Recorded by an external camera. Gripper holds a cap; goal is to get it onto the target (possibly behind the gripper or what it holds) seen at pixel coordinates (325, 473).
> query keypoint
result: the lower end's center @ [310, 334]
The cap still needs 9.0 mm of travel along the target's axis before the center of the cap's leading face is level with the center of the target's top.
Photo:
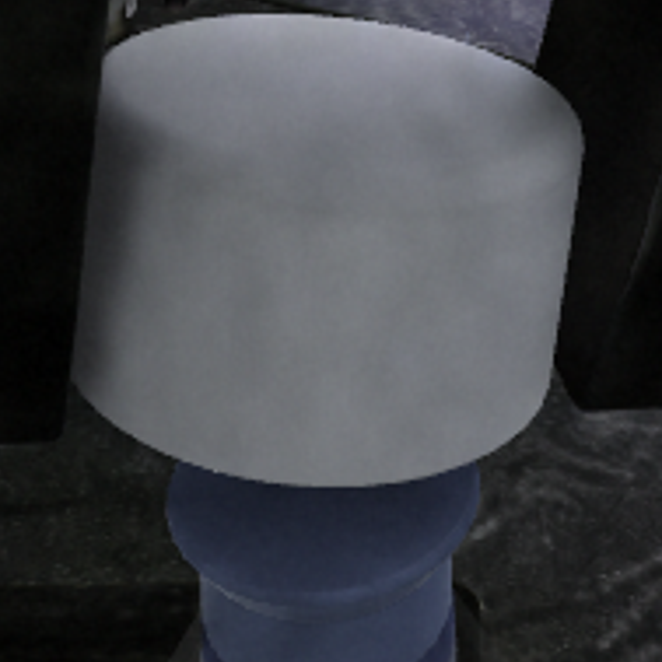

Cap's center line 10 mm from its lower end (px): [327, 194]
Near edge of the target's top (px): [327, 592]
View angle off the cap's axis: 60°
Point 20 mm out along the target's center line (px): [320, 198]
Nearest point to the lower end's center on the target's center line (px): [323, 353]
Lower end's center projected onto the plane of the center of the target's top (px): [312, 452]
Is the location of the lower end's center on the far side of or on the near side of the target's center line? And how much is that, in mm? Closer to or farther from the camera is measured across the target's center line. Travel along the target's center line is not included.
2.2 mm to the far side
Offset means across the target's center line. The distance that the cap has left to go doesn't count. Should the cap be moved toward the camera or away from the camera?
toward the camera
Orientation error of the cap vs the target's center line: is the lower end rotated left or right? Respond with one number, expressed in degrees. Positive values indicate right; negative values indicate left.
-7
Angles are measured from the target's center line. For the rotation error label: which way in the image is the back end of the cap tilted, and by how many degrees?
Right, 7°
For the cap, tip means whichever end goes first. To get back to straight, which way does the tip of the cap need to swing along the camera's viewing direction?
Away from the camera
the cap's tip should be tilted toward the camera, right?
no
